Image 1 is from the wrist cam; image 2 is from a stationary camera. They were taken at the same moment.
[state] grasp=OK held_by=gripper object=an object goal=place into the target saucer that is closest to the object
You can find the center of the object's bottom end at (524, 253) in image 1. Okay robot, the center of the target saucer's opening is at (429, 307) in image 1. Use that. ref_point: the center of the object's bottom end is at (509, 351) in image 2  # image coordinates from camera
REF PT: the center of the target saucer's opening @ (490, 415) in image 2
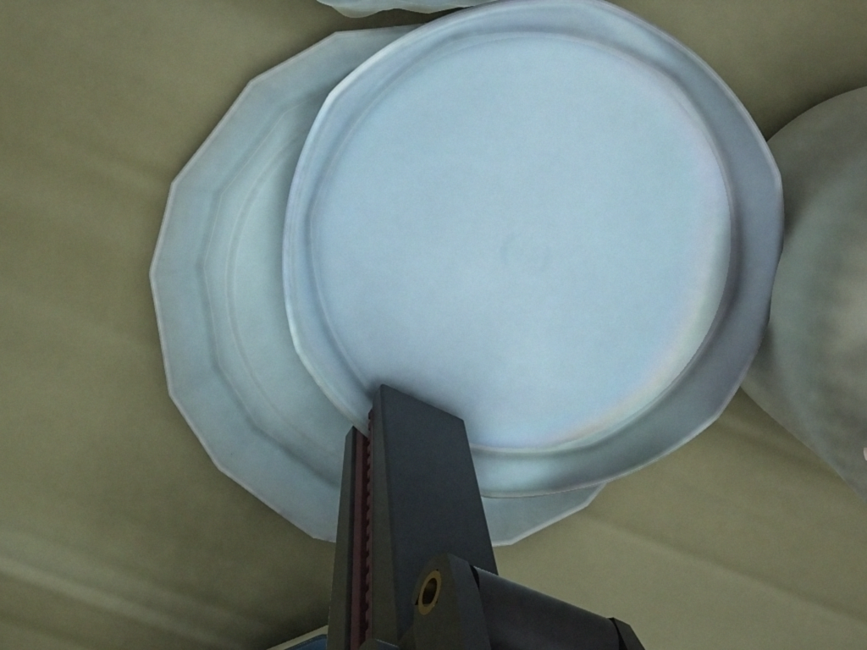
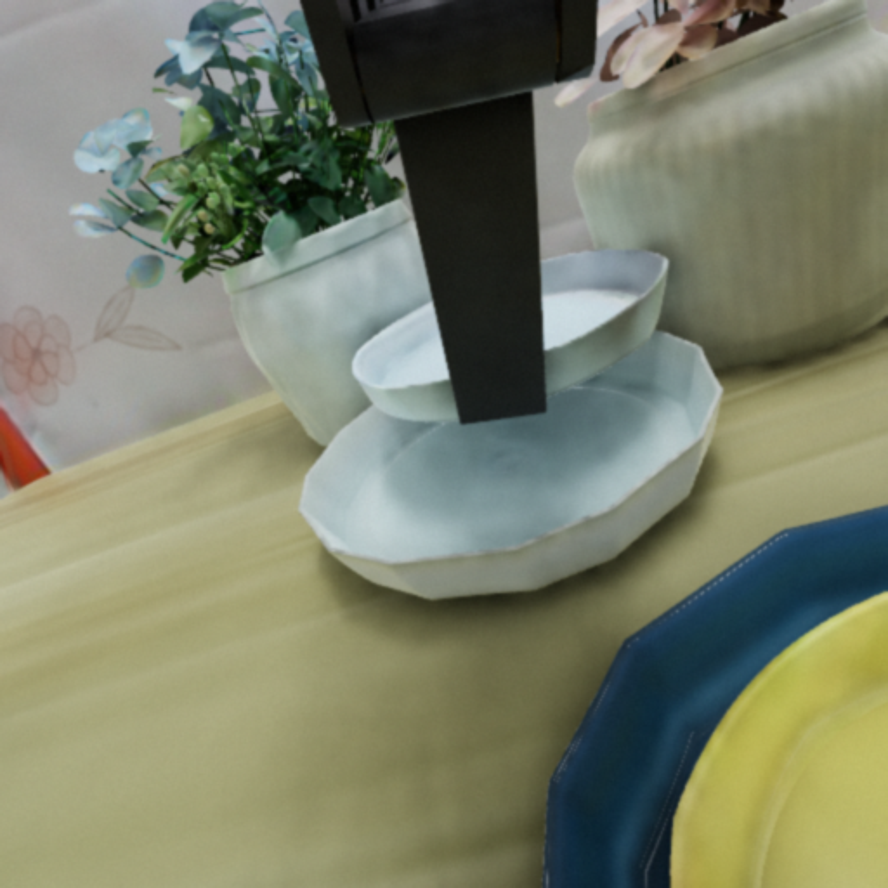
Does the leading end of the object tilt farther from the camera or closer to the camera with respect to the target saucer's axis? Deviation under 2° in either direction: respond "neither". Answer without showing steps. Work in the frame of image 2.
neither

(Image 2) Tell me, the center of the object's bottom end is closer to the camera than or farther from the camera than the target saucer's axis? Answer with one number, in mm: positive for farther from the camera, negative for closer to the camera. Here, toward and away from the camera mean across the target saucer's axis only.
23.2

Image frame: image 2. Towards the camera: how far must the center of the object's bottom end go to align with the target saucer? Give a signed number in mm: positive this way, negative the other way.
23.2
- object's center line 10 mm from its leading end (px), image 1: (530, 259)
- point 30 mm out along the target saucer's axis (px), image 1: (434, 335)
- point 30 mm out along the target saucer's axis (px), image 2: (460, 332)
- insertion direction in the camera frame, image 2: [0.34, 0.83, 0.44]
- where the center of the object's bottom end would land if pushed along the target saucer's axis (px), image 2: (518, 378)
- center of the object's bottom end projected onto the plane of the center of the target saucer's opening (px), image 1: (518, 246)

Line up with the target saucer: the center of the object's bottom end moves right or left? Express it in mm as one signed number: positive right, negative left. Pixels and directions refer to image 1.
-22.0

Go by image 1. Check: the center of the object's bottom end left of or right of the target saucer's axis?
right

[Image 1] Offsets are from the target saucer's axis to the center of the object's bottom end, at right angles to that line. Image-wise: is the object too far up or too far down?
Too far up

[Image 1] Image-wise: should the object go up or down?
Down
